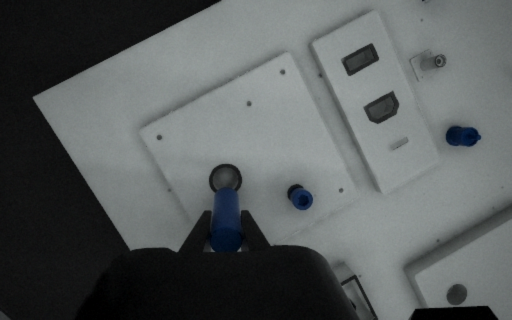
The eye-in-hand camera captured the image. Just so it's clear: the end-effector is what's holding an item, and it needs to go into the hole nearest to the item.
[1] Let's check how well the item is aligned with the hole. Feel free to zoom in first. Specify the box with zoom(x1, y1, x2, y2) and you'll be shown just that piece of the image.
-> zoom(150, 130, 270, 250)
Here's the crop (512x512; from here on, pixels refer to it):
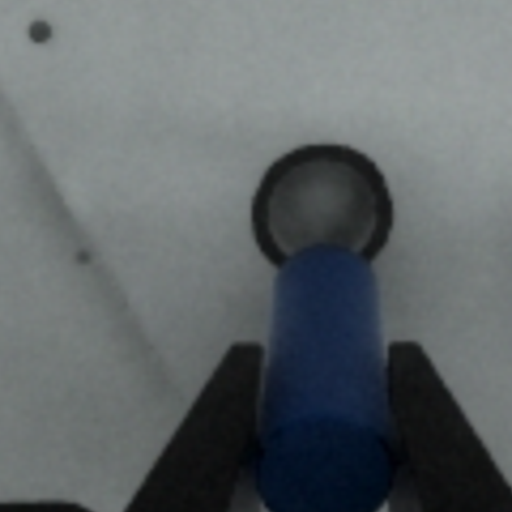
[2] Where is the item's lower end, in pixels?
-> (326, 291)
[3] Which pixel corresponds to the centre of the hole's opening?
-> (322, 214)
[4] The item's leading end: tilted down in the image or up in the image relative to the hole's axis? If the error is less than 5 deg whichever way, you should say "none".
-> up
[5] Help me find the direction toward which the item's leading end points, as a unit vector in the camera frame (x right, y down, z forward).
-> [-0.09, -0.30, 0.95]
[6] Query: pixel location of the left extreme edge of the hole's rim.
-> (266, 215)
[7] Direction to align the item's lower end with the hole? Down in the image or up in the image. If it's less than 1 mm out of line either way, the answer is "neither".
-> up
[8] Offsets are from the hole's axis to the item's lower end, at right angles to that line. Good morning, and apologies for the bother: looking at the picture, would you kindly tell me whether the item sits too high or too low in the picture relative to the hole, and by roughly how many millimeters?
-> Too low, by 10.7 mm
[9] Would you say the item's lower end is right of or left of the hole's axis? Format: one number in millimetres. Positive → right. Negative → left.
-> +0.3
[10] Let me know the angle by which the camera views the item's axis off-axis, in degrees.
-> 25 deg
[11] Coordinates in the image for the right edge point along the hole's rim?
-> (377, 213)
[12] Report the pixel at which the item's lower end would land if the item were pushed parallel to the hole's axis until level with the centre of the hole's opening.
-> (325, 281)
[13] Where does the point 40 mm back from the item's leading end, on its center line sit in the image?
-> (325, 429)
